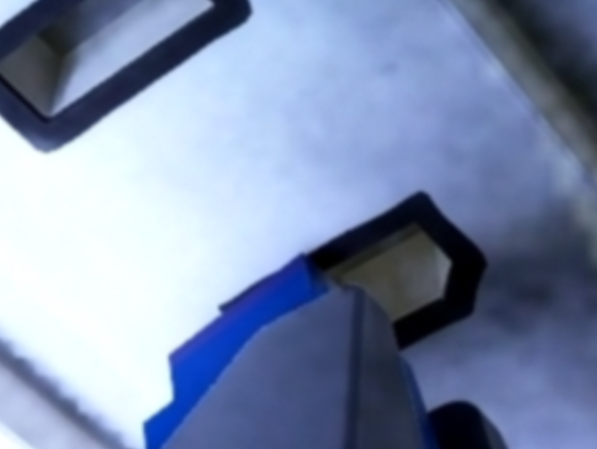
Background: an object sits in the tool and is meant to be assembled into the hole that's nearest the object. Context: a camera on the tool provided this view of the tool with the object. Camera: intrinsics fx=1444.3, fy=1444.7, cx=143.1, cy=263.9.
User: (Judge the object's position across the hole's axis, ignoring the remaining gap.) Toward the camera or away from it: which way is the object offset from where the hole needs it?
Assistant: Away
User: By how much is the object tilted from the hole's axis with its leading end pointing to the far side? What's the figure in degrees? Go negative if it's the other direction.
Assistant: 8.2
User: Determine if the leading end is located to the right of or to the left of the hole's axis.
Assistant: left
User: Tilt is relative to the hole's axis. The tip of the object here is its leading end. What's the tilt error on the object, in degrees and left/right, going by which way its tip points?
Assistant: 8.6° left
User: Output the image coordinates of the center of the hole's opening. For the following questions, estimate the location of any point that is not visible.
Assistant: [362, 298]
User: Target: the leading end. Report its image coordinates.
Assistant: [261, 329]
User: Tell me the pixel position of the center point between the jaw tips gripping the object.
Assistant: [355, 367]
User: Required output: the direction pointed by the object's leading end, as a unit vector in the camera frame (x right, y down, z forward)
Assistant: [-0.06, -0.54, 0.84]
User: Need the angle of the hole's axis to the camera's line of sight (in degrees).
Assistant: 42.6
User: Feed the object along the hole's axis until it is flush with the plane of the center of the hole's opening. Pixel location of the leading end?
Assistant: [261, 307]
